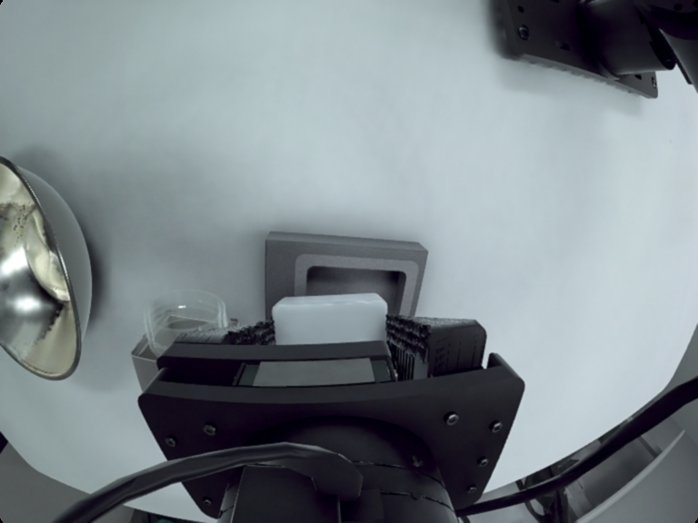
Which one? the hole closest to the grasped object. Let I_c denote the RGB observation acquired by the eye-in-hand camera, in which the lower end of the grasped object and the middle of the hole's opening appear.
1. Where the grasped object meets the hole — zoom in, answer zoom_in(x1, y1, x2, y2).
zoom_in(220, 210, 470, 460)
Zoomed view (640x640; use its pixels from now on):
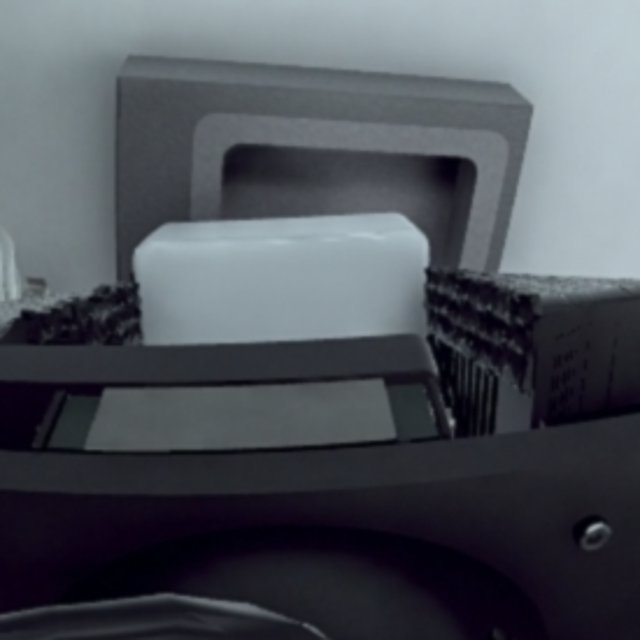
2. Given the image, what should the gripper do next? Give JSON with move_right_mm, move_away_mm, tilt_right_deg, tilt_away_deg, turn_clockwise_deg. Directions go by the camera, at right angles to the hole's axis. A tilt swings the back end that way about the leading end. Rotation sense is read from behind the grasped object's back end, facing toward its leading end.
{"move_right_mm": 15.5, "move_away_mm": -10.4, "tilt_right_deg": 1, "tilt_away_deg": 19, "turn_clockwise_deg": 7}
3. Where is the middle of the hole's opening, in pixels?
[341, 264]
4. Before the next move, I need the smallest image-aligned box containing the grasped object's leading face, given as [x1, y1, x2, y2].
[151, 211, 417, 460]
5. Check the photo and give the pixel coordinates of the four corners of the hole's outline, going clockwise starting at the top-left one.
[223, 141], [481, 157], [438, 363], [212, 357]
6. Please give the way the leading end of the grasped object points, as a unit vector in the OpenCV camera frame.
[-0.05, -0.02, 1.00]
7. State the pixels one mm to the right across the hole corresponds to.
4.1
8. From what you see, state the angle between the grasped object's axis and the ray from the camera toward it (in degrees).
17°
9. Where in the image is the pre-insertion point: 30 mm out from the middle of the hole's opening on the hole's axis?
[358, 335]
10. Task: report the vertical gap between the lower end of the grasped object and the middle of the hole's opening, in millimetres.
14.5 mm
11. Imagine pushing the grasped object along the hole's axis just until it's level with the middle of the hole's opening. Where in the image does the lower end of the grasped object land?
[284, 309]
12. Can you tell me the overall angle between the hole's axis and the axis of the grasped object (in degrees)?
19°
